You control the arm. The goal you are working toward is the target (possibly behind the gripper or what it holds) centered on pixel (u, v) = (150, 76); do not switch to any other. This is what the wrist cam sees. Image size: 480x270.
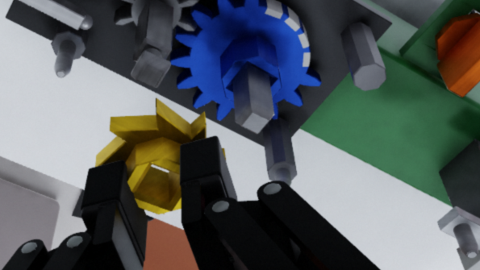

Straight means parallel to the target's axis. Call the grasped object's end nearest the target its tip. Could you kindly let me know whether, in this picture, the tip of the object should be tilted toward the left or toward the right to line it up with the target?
The tip should be tilted toward the right.

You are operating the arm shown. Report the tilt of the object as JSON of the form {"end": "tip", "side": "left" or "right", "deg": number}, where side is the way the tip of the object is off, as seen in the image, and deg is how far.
{"end": "tip", "side": "left", "deg": 3}
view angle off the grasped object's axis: 37°
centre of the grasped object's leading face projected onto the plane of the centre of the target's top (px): [162, 106]
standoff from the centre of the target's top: 19.3 mm

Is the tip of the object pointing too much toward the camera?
No

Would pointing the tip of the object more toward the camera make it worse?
No

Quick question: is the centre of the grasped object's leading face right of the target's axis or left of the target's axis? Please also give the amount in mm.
right, 4.0 mm
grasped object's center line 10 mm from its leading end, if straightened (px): [158, 177]

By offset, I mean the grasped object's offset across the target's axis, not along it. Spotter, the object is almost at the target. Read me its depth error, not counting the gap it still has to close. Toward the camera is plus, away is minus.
-9.1 mm

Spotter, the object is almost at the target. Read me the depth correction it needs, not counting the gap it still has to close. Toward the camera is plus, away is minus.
+9.1 mm
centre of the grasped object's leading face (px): [160, 151]
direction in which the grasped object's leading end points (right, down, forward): [0.00, -0.61, 0.79]
